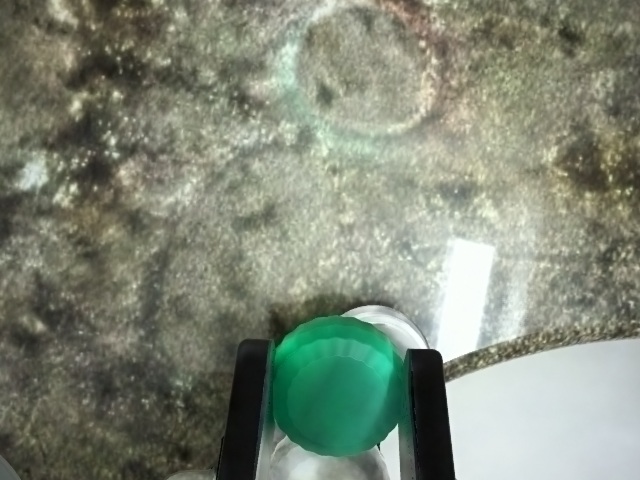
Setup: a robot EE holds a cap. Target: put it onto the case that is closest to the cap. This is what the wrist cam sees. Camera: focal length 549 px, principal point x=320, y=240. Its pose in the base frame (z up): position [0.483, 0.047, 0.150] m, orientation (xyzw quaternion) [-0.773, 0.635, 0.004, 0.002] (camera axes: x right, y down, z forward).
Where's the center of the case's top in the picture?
x=376, y=370

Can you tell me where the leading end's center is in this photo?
x=336, y=379

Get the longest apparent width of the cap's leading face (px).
138

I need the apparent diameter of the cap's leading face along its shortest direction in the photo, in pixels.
125

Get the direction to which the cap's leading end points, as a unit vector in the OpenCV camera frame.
[0.01, -0.24, 0.97]

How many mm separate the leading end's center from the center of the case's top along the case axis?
Hard to tell from nearly end-on: about 0 to 12 mm. A look from the side would settle it.

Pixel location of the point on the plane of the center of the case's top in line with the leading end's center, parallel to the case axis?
x=335, y=371

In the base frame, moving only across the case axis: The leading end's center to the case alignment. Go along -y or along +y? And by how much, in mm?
10 mm -y

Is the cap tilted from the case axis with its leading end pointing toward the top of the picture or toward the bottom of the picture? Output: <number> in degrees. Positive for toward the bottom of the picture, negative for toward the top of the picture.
-13.7

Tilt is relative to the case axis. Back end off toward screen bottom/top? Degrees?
Toward screen bottom, 13.7°

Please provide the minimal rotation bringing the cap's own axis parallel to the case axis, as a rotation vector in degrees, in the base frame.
[-3, 13, 0]

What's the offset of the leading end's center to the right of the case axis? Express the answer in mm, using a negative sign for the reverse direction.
-10

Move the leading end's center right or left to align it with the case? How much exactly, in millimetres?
10 mm right

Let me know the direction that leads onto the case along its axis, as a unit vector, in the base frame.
[0.00, 0.00, -1.00]

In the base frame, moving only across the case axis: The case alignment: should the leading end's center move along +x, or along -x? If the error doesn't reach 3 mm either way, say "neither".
neither
